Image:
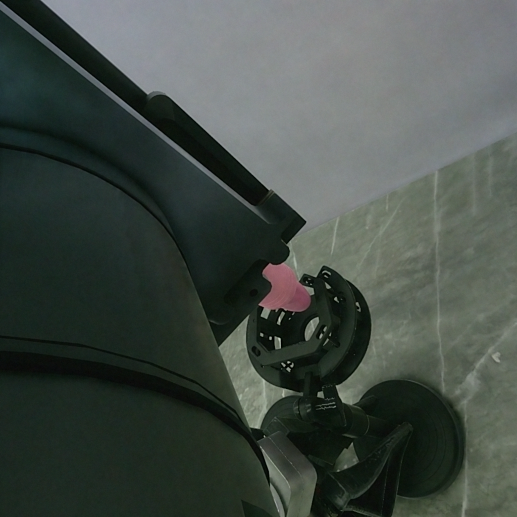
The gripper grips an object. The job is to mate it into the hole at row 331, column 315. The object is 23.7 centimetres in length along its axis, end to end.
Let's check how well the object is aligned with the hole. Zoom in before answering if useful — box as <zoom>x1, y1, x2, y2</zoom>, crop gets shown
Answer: <zoom>200, 220, 390, 410</zoom>
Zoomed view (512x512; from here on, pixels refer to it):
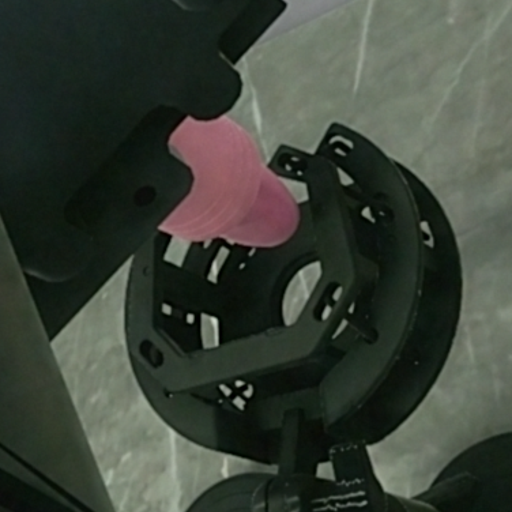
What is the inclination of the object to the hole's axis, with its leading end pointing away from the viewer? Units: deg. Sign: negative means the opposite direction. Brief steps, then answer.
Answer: If it were straight, the object would be seen about 40° from end-on
It's seen about 33° from end-on
Its rear end leans 40 - 33 = 7° toward the viewer, so its leading end points away from the viewer
Answer: +7
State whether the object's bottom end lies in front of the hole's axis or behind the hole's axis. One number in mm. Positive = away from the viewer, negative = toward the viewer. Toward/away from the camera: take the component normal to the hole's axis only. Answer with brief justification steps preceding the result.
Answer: Leading end at (274, 218), hole at (310, 299)
Gap along the axis ≈ 49.1 mm
Pushed straight in, it lands at (361, 272)
Its miss has a component of 31.5 px toward the viewer
Scale that way ≈ 2.67 px/mm
Offset = 31.5 / 2.67 = 11.8 mm
Answer: -11.8
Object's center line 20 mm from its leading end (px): (238, 198)
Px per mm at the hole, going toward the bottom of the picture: 3.1
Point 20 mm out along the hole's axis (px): (275, 281)
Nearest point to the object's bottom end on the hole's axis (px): (219, 251)
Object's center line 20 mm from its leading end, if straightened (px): (232, 193)
